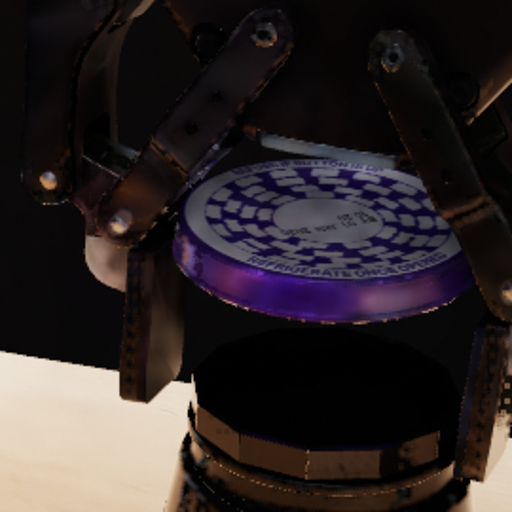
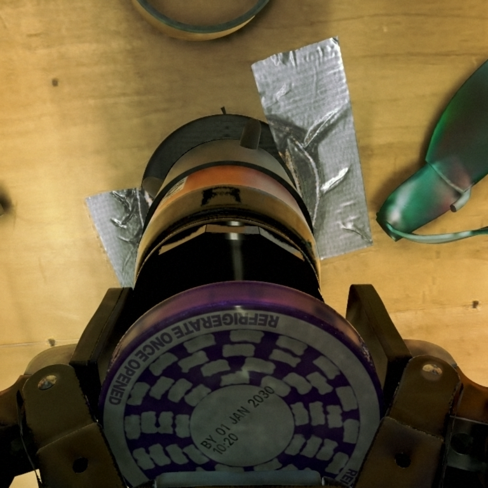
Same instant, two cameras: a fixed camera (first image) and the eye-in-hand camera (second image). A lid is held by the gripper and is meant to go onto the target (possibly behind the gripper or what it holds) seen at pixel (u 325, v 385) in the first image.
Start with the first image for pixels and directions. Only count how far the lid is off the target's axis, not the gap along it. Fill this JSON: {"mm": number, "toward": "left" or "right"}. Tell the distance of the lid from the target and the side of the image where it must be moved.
{"mm": 1.6, "toward": "right"}

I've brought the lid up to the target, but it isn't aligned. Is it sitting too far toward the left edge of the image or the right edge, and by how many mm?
The left edge, 1.6 mm

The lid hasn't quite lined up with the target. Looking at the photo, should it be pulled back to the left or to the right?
It should be pulled back to the right.

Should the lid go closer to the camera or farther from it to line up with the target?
Closer

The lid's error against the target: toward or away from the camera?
Away

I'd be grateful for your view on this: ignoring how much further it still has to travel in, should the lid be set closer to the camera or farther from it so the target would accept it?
closer
